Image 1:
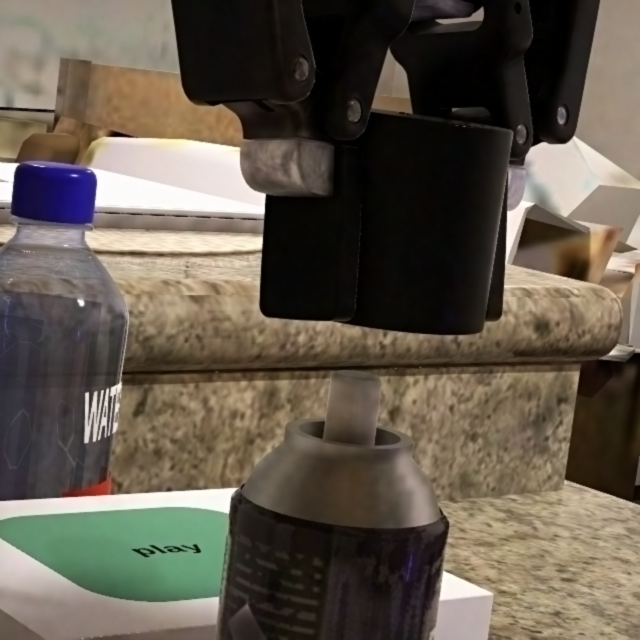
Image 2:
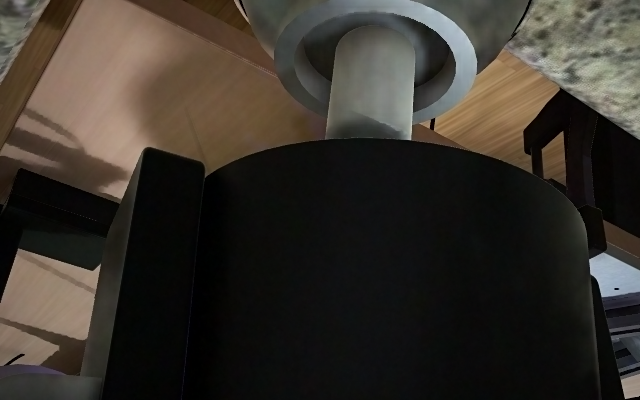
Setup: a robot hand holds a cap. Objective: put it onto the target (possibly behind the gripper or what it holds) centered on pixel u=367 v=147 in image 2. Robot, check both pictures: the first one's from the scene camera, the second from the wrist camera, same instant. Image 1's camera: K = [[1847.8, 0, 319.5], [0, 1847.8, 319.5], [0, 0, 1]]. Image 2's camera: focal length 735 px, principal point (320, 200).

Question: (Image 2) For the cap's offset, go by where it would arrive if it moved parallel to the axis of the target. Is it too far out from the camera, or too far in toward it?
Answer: Too far out from the camera, 1.5 mm.
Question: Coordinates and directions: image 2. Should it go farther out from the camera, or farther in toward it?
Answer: Farther in toward the camera, 1.5 mm.
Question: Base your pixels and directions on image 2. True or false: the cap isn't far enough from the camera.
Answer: False
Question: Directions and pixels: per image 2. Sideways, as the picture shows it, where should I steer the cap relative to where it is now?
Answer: Further left
